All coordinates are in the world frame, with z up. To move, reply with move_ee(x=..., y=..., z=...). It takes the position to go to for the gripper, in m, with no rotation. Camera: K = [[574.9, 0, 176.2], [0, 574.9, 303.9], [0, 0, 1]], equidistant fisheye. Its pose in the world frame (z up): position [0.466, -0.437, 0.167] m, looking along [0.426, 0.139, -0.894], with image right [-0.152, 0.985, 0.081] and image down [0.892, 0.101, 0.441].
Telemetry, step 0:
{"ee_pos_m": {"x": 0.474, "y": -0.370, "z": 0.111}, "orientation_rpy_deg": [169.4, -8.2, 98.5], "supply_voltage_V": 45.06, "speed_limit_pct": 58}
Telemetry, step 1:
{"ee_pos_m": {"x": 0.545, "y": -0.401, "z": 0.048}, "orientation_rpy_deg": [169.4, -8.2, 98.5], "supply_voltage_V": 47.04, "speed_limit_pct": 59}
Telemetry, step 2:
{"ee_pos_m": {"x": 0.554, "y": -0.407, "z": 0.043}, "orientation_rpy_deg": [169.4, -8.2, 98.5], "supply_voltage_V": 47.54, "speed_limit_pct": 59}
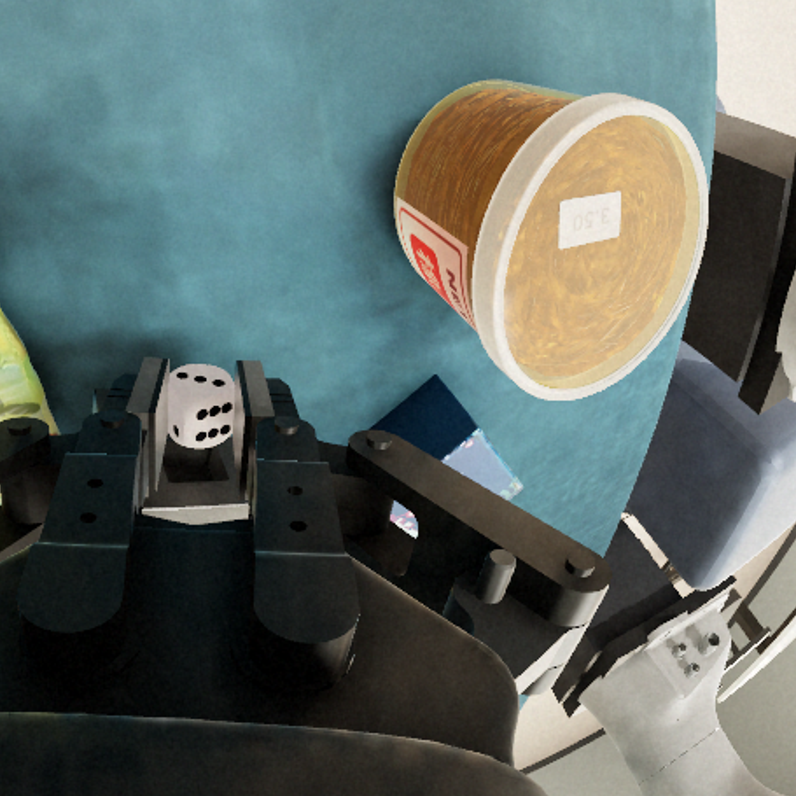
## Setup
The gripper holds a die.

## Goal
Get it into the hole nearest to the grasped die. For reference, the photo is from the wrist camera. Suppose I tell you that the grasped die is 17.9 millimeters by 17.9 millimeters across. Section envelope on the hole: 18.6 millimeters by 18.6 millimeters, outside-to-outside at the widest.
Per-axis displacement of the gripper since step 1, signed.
{"x": 0.009, "y": -0.006, "z": -0.005}

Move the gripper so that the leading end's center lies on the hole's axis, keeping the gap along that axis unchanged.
move_ee(x=0.554, y=-0.407, z=0.045)

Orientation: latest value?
[169.4, -8.2, 98.5]
